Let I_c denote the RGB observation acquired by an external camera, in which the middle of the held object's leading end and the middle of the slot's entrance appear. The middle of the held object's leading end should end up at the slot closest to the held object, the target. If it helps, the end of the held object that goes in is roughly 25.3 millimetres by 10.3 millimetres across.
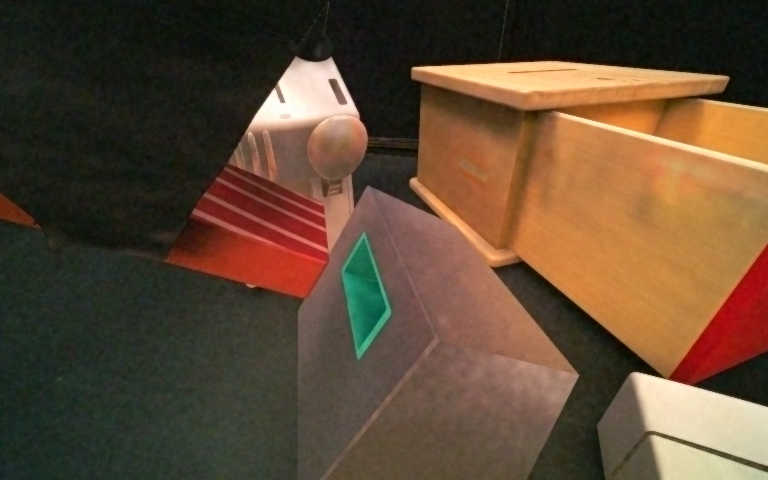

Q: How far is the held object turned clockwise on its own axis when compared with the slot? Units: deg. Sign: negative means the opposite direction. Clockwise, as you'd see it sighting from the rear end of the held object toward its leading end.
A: +2.4

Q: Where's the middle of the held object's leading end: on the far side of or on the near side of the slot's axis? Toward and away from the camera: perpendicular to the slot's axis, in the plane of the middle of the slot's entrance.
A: far side

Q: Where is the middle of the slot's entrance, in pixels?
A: (361, 287)

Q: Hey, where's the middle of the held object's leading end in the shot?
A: (317, 246)

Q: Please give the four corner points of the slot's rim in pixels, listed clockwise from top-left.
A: (363, 237), (387, 309), (358, 350), (343, 272)

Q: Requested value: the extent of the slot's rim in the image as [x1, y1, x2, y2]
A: [343, 237, 387, 350]

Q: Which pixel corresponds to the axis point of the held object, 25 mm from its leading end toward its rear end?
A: (197, 204)

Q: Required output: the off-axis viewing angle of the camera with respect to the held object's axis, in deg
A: 74.8°

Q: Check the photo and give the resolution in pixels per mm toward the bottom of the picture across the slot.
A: 4.2

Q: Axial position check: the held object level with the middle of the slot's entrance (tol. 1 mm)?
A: no

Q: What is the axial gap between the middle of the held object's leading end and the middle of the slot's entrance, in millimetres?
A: 13.1 mm

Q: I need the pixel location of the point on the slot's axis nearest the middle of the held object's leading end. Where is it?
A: (309, 271)

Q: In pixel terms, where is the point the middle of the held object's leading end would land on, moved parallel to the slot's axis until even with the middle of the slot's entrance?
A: (367, 263)
